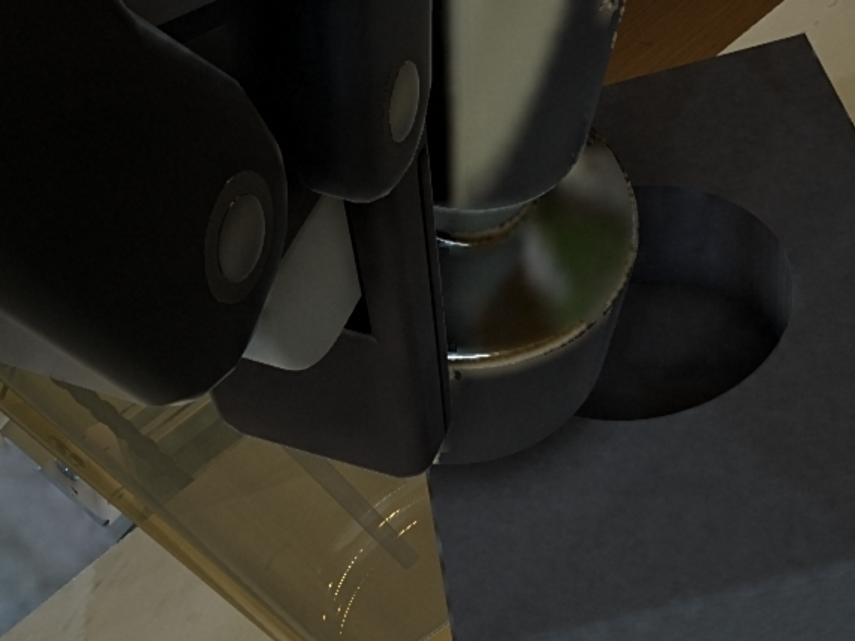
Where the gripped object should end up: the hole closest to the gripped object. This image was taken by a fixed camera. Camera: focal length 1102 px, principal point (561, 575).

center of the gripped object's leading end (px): (442, 323)
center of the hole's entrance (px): (633, 295)
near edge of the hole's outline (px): (670, 414)
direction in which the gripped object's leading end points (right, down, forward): [-0.15, 0.39, 0.91]
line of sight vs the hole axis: 45 deg
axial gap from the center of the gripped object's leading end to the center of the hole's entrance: 8.0 mm
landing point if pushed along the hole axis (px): (459, 371)
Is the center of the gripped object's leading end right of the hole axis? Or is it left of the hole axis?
left
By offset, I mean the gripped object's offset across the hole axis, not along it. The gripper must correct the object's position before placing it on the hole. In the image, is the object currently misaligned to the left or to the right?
To the left
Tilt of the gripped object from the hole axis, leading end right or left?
left
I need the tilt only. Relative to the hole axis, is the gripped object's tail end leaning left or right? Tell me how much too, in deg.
right, 16 deg
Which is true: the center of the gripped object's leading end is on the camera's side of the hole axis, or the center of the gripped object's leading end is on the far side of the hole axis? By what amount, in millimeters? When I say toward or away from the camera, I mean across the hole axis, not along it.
camera's side, 5.1 mm
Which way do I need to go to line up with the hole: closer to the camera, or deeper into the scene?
Deeper into the scene.
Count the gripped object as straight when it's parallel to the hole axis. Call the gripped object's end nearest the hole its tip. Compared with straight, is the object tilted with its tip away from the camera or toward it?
It's tilted with its tip away from the camera.
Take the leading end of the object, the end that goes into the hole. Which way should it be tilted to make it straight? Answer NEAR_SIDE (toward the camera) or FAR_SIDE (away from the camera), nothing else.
NEAR_SIDE
